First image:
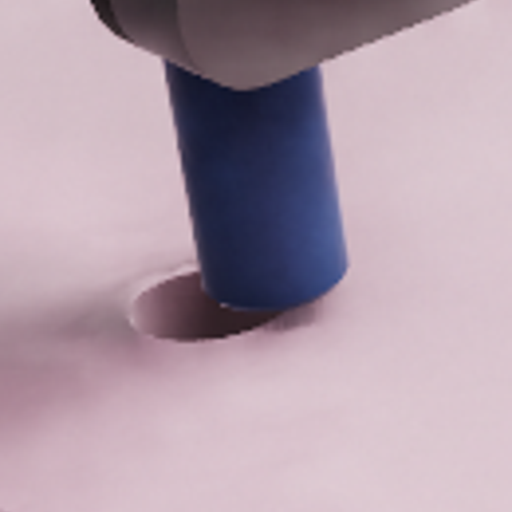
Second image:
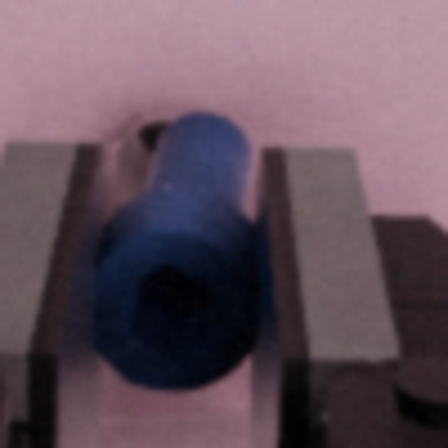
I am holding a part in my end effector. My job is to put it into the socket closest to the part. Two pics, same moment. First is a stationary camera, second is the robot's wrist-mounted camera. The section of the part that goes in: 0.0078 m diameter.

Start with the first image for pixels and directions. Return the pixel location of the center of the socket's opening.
(209,301)
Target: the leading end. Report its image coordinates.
(276,280)
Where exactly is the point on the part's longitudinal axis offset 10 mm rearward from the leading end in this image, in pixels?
(248,104)
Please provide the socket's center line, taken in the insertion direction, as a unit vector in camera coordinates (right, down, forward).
[0.13, 0.87, 0.48]
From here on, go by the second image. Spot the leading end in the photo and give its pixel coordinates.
(204,155)
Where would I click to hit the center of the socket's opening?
(166,173)
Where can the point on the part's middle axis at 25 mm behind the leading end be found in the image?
(173,302)
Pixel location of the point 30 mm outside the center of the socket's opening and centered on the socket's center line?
(119,340)
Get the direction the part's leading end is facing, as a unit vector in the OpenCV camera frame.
[0.07, -0.27, 0.96]
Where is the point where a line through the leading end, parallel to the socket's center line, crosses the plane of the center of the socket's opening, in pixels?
(205,149)
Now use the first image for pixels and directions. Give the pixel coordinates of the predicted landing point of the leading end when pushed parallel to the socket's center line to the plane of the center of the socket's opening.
(279,301)
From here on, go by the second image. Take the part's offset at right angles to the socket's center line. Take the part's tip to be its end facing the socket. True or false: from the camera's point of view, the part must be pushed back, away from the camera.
True
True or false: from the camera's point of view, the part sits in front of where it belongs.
True
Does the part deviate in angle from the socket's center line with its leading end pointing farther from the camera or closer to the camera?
Closer
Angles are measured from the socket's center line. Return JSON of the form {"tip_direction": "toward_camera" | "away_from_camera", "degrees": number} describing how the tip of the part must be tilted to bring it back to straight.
{"tip_direction": "away_from_camera", "degrees": 2}
